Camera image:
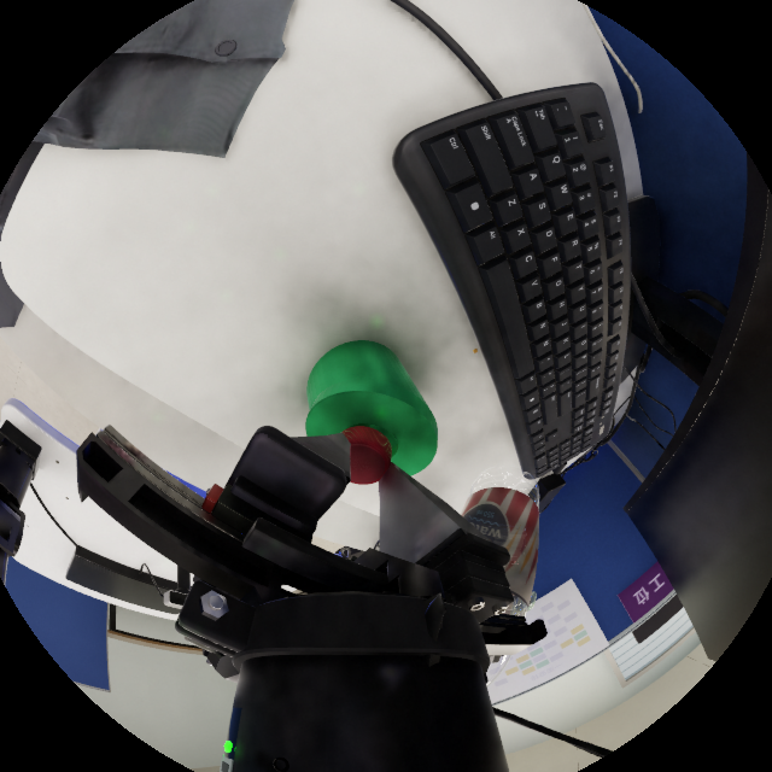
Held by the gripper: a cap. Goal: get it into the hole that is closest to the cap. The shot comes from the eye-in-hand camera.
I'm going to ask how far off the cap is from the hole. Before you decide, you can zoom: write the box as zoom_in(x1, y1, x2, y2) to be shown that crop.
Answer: zoom_in(300, 370, 430, 500)
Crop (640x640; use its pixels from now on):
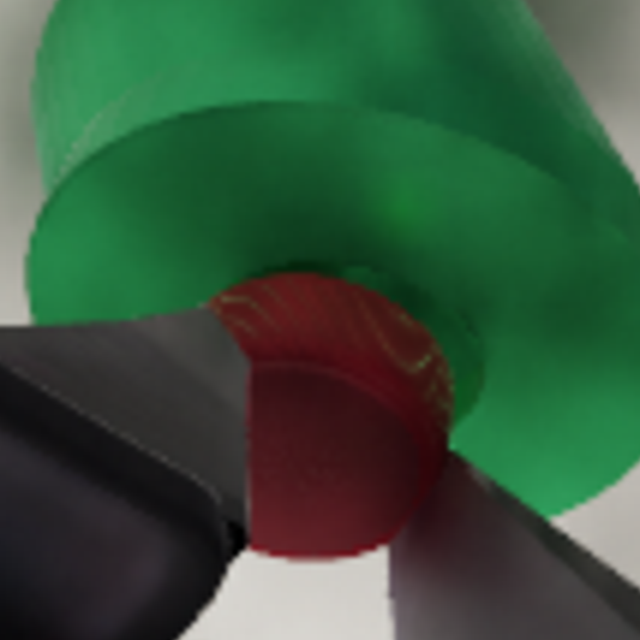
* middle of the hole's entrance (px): (342, 361)
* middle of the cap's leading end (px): (310, 391)
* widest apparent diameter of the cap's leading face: 288 px
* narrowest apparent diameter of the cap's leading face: 218 px
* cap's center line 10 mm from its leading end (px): (298, 452)
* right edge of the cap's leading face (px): (451, 421)
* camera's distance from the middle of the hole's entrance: 17.3 cm
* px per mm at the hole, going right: 8.5
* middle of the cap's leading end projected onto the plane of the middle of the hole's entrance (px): (332, 306)
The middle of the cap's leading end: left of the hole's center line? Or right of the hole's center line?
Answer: left
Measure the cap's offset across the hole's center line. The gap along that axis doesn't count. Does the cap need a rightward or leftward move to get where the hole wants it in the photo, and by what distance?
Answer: Rightward, 2.7 mm
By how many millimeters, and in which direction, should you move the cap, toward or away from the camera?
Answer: 9.1 mm away from the camera
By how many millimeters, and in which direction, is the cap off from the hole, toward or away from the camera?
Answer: 9.1 mm toward the camera
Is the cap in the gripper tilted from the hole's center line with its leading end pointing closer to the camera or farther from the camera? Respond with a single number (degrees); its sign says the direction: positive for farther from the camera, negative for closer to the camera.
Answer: 13
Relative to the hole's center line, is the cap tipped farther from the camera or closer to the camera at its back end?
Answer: closer
